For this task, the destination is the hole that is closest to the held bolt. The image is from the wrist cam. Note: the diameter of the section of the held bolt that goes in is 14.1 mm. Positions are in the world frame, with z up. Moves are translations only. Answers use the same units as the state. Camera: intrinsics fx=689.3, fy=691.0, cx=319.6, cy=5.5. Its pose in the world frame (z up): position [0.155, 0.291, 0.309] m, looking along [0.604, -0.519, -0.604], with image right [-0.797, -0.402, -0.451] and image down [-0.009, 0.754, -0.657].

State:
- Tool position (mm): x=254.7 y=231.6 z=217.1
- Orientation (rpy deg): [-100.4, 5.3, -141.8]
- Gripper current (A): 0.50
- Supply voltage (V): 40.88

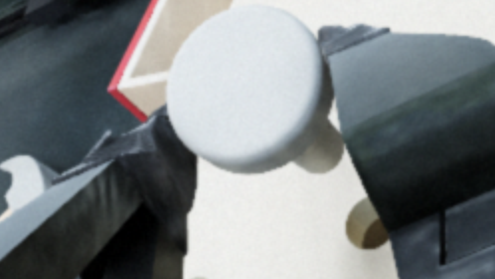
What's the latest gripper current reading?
0.50 A
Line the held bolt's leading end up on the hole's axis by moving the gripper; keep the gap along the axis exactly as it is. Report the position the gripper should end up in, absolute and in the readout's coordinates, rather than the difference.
x=248.6 y=237.7 z=217.1
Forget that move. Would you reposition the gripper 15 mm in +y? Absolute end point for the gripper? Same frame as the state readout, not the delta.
x=254.7 y=246.6 z=217.1
